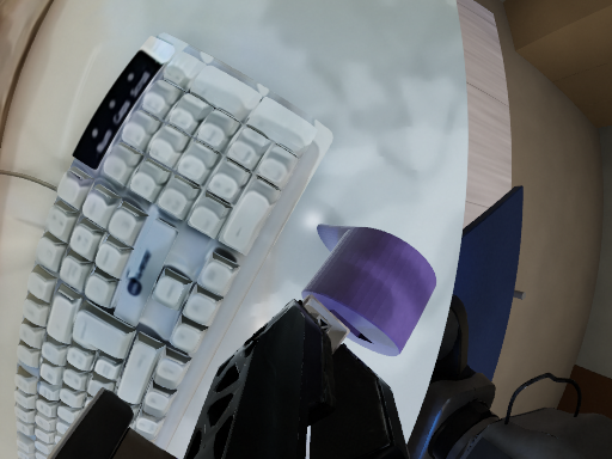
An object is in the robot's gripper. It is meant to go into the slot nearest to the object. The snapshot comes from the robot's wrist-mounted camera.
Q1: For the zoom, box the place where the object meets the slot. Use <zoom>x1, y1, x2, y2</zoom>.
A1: <zoom>250, 190, 420, 360</zoom>
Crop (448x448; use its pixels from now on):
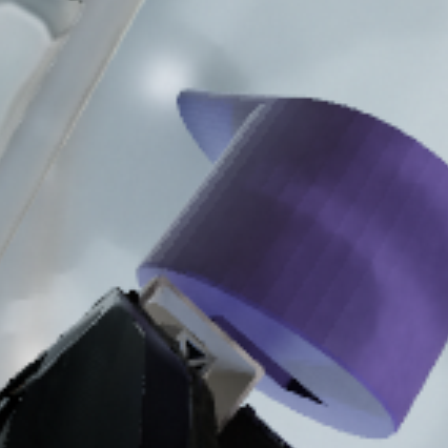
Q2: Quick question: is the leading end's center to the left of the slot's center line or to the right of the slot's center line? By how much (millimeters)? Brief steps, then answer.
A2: Leading end at [201, 321], slot at [260, 359]
Gap along the axis ≈ 0.6 mm
Pushed straight in, it lands at [204, 318]
Its miss has a component of 69.9 px to the left
Scale that way ≈ 6.55 px/mm
Offset = 69.9 / 6.55 = 10.7 mm
Answer: 10.7 mm left
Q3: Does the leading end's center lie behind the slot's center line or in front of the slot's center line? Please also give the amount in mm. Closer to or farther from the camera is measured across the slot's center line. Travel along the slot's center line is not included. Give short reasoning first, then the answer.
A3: Leading end at [201, 321], slot at [260, 359]
Gap along the axis ≈ 0.6 mm
Pushed straight in, it lands at [204, 318]
Its miss has a component of 3.4 px toward the viewer
Scale that way ≈ 1.45 px/mm
Offset = 3.4 / 1.45 = 2.3 mm
Answer: 2.3 mm in front
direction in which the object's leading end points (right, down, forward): [0.61, -0.69, 0.40]
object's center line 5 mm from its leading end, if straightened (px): [182, 348]
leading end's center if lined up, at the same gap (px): [258, 363]
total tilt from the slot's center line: 2°
